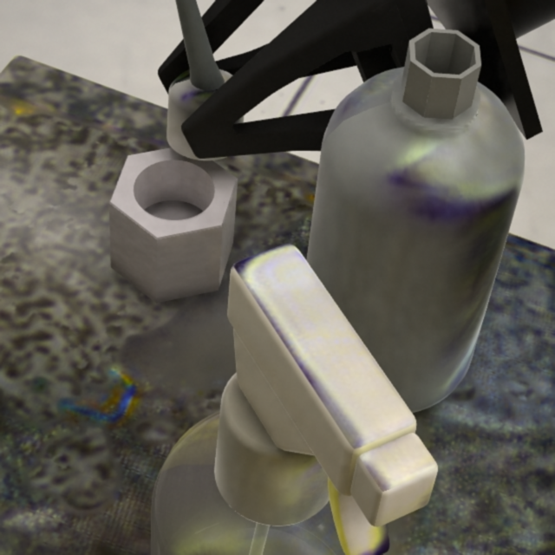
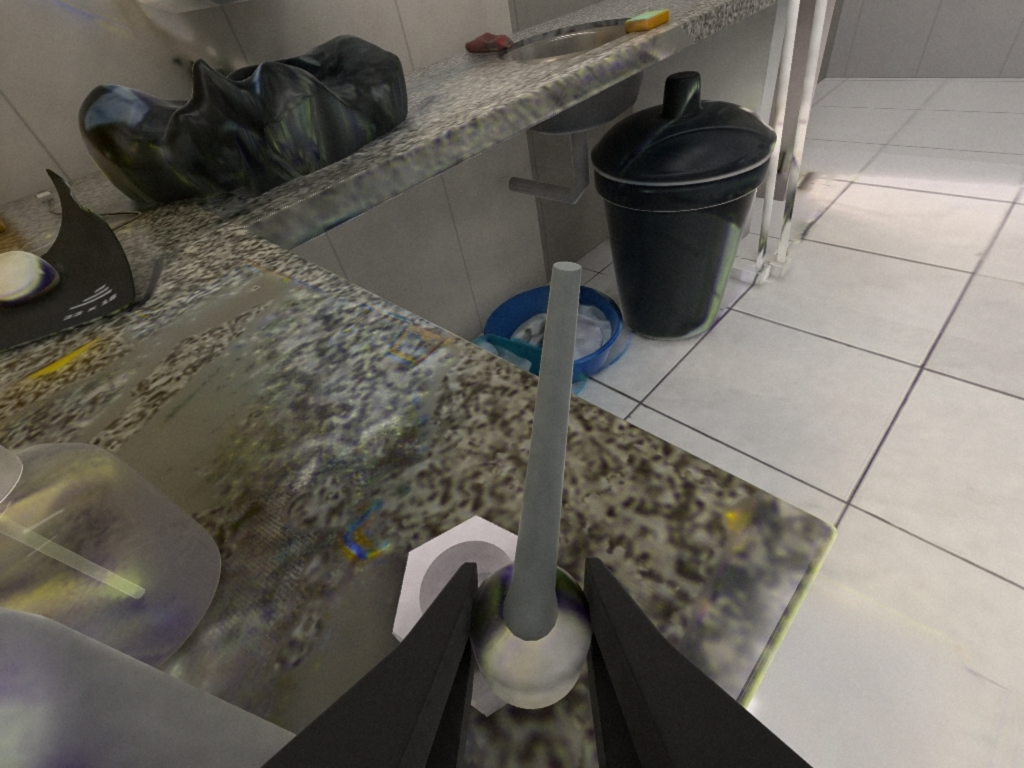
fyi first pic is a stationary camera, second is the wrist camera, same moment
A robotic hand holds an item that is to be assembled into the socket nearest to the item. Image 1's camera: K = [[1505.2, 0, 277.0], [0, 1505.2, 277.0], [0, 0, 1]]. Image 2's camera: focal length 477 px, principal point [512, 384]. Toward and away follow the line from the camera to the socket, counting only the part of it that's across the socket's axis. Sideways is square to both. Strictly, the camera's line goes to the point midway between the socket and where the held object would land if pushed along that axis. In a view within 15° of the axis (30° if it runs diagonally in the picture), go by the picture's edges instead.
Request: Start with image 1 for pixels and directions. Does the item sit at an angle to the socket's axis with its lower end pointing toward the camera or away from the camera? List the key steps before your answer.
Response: Lower end at [204, 137]
50 mm back along its center line: [213, 8]
If it were straight, that would be at [209, 23]
The difference has a component of 17.1 px away from the camera
At about 2.16 px/mm, that's 17.1 / 2.16 = 7.9 mm
Its back end leans asin(7.9 / 50) = 9° that way, so its lower end points toward the camera
Answer: Toward
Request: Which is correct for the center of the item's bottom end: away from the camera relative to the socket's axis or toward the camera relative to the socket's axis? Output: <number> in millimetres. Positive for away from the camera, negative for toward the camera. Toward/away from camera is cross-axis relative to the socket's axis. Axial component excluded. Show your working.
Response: Image 1: lower end at [204, 137], socket at [174, 189]
Image 2: lower end at [530, 643], socket at [468, 587]
Let g be the gap along the axis, d the offset away from image 1's camera, and s the offset to the right in image 1
s ≈ 9.3 mm
In image 1 it looks 17.6 mm out along the axis: 0.67 g + 0.74 d - 0.01 s = 17.6
In image 2 it looks -17.9 mm out along the axis: 0.46 g - 0.68 d - 0.57 s = -17.9
Solving: g = 3.4 mm, d = 20.8 mm
Answer: 20.8
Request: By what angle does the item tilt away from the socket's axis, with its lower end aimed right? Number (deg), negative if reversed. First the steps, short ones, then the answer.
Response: Lower end at [204, 137]
50 mm back along its center line: [213, 8]
If it were straight, that would be at [209, 23]
The difference has a component of 4.1 px right
At about 3.24 px/mm, that's 4.1 / 3.24 = 1.3 mm
Its back end leans asin(1.3 / 50) = 1° that way, so its lower end points left
Answer: -1
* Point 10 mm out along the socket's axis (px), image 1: [174, 168]
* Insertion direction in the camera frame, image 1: [-0.07, 0.63, 0.78]
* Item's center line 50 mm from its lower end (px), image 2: [531, 555]
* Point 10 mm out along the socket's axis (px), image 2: [459, 569]
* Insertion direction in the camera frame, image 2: [0.17, 0.72, 0.68]
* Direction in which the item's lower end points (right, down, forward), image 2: [0.03, 0.67, 0.74]
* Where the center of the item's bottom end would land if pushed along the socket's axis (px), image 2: [532, 648]
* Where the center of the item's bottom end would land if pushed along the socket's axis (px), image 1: [203, 144]
